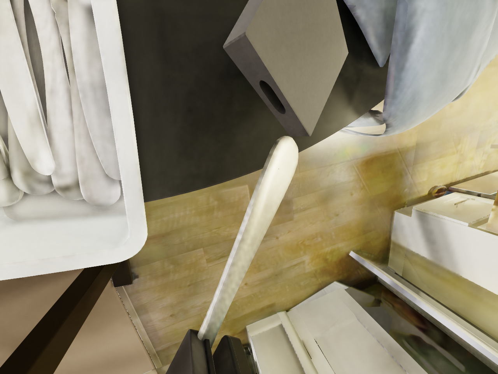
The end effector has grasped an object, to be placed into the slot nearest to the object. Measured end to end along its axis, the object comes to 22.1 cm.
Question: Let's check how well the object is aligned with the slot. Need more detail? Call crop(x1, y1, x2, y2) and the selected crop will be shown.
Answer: crop(180, 0, 440, 260)
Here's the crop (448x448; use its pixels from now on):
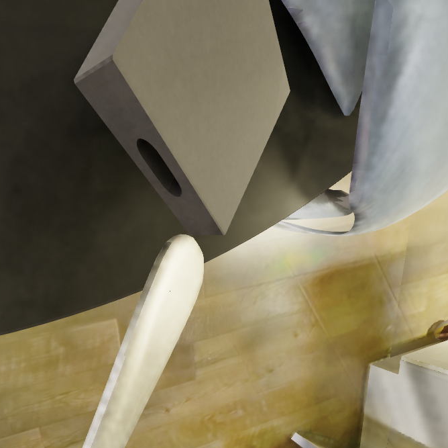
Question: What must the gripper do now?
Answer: Swing the object's back end 6 deg further from the camera, pivoting on its leading end. Shift the object 17 mm to the left and 2 mm nearer to the camera. Then guide it straight in.
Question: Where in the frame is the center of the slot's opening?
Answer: (160, 170)
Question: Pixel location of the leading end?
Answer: (194, 242)
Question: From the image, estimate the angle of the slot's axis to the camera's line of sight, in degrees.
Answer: 56
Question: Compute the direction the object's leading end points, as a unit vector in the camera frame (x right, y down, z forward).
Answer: [0.42, -0.88, 0.22]
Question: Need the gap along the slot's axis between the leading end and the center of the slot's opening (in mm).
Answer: 14
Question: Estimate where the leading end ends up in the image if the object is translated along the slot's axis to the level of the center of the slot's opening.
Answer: (214, 200)
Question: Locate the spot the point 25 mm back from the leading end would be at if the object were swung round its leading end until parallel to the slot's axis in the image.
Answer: (157, 322)
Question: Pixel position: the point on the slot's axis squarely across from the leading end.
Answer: (139, 212)
